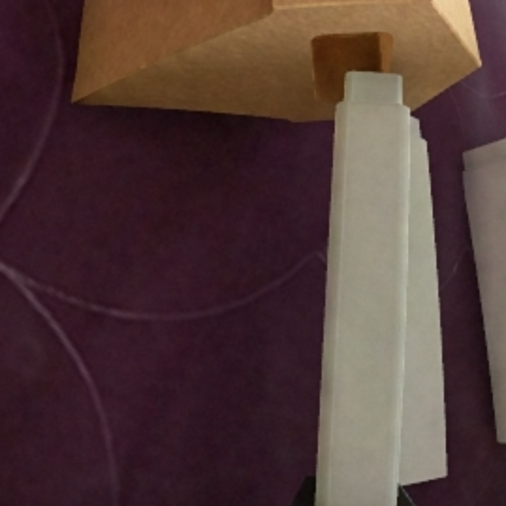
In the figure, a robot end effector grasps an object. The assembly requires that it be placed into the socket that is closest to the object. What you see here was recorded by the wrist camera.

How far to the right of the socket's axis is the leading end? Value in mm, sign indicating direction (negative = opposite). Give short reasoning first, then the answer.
Leading end at (370, 99), socket at (351, 70)
Gap along the axis ≈ 3.0 mm
Pushed straight in, it lands at (369, 91)
Its miss has a component of 16.3 px to the right
Scale that way ≈ 3.35 px/mm
Offset = 16.3 / 3.35 = 4.9 mm
=> 4.9

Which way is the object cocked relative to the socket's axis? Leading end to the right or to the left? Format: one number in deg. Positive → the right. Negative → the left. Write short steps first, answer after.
Leading end at (370, 99)
50 mm back along its center line: (364, 255)
If it were straight, that would be at (384, 256)
The difference has a component of 20.0 px to the left
At about 3.51 px/mm, that's 20.0 / 3.51 = 5.7 mm
Its back end leans asin(5.7 / 50) = 7° that way, so its leading end points to the right
=> 7

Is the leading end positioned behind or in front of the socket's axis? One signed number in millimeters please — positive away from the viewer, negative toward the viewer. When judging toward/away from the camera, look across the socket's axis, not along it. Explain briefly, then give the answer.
Leading end at (370, 99), socket at (351, 70)
Gap along the axis ≈ 3.0 mm
Pushed straight in, it lands at (369, 91)
Its miss has a component of 22.5 px away from the viewer
Scale that way ≈ 1.59 px/mm
Offset = 22.5 / 1.59 = 14.2 mm
=> 14.2

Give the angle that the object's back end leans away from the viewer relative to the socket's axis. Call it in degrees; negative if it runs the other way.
-1

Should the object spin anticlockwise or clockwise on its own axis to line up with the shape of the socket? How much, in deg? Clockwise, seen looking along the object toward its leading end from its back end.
Anticlockwise, 1°
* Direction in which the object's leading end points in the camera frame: [0.05, -0.99, 0.11]
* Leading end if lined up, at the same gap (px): (351, 79)
